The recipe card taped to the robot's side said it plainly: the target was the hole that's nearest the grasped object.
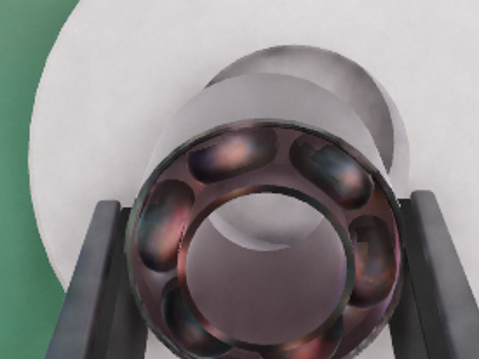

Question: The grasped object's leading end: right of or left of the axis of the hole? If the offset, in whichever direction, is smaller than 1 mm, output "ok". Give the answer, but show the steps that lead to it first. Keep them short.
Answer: Leading end at [265, 186], hole at [294, 160]
Gap along the axis ≈ 5.9 mm
Pushed straight in, it lands at [265, 180]
Its miss has a component of 28.7 px left
Scale that way ≈ 5.04 px/mm
Offset = 28.7 / 5.04 = 5.7 mm
Answer: Left

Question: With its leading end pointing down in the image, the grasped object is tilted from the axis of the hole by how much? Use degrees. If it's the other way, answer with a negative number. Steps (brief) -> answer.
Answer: Leading end at [265, 186]
30 mm back along its center line: [265, 251]
If it were straight, that would be at [266, 225]
The difference has a component of 26.1 px down in the image
At about 6.2 px/mm, that's 26.1 / 6.2 = 4.2 mm
Its tail end leans asin(4.2 / 30) = 8° that way, so its leading end points up in the image
Answer: -8

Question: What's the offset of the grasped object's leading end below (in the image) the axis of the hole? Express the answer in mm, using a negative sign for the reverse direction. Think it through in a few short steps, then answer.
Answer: Leading end at [265, 186], hole at [294, 160]
Gap along the axis ≈ 5.9 mm
Pushed straight in, it lands at [265, 180]
Its miss has a component of 20.7 px down in the image
Scale that way ≈ 5.02 px/mm
Offset = 20.7 / 5.02 = 4.1 mm
Answer: 4.1

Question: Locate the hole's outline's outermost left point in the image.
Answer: [178, 159]

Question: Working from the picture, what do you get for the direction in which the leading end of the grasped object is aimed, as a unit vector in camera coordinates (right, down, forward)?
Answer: [0.02, -0.16, 0.99]
